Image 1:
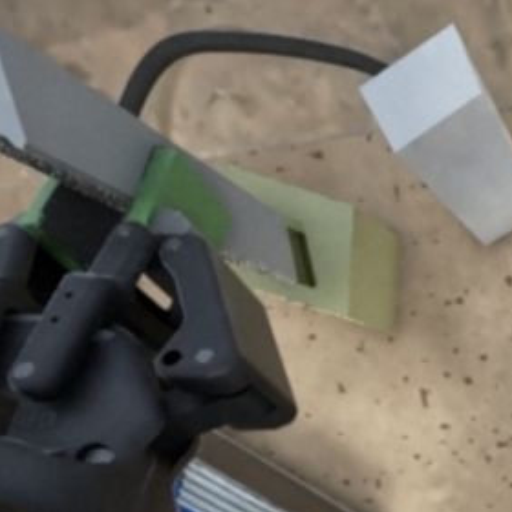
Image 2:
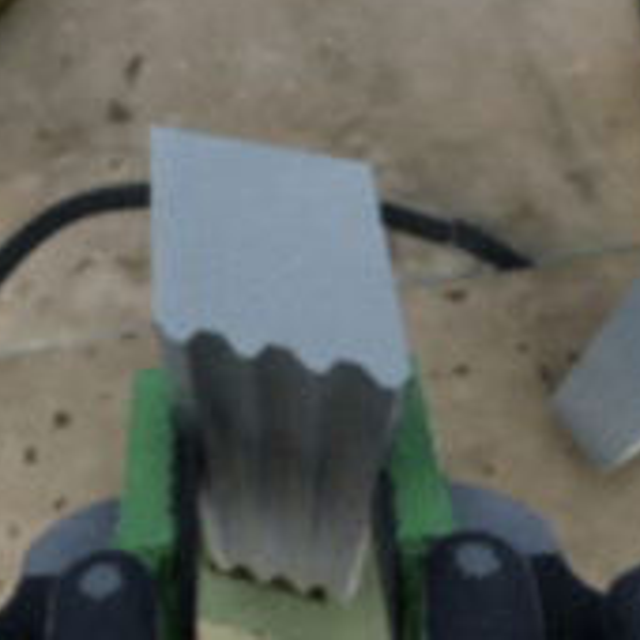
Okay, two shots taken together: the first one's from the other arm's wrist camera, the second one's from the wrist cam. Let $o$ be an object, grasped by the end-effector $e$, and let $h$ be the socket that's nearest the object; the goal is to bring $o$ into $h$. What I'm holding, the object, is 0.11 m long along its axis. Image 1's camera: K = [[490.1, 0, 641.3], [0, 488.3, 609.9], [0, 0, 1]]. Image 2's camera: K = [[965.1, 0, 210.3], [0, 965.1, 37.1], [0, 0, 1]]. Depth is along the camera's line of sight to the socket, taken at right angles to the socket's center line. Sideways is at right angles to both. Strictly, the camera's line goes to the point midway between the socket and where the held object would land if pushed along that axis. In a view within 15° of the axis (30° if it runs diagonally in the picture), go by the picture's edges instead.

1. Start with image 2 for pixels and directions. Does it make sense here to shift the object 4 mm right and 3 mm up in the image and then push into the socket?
Not yet. That move goes the wrong way. Tilt the object's back end 4° down in the image, pivoting on its leading end. Shift the object 4 mm left and 3 mm up in the image. Then guide it straight in.
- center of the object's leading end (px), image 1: (260, 242)
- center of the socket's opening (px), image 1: (280, 247)
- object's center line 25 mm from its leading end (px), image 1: (217, 217)
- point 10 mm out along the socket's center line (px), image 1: (266, 240)
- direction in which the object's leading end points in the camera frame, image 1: [0.01, -0.30, 0.96]
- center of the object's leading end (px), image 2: (273, 508)
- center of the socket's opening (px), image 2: (258, 510)
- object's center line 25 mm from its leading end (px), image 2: (272, 470)
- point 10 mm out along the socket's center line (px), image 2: (256, 500)
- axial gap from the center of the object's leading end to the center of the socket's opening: 20 mm
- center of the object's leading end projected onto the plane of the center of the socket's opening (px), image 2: (275, 526)
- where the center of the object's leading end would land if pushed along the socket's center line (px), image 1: (289, 255)
